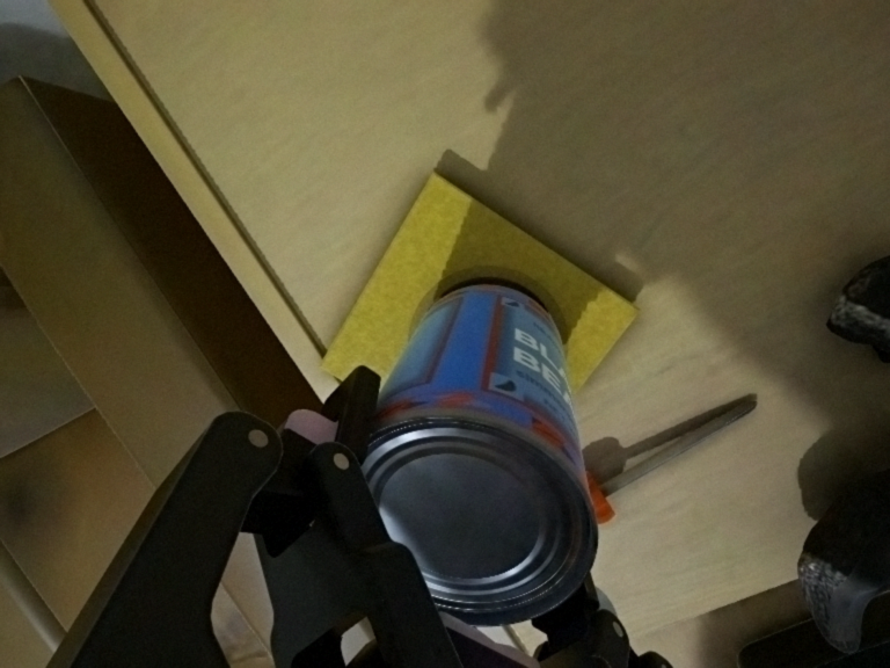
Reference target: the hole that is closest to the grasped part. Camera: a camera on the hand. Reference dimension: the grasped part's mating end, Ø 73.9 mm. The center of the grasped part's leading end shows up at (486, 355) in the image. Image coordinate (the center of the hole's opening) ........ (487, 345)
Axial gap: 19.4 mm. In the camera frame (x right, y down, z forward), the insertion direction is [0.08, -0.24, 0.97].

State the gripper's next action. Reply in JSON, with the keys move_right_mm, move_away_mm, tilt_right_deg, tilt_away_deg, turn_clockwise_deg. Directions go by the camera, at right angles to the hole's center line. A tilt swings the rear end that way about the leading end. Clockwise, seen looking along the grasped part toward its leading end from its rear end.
{"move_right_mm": 0.2, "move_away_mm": 0.4, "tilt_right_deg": 5, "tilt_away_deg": -9, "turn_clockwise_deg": 0}
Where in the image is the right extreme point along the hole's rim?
(557, 344)
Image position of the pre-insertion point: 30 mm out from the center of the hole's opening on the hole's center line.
(487, 362)
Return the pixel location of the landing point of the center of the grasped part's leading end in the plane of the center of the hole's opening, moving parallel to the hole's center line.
(486, 345)
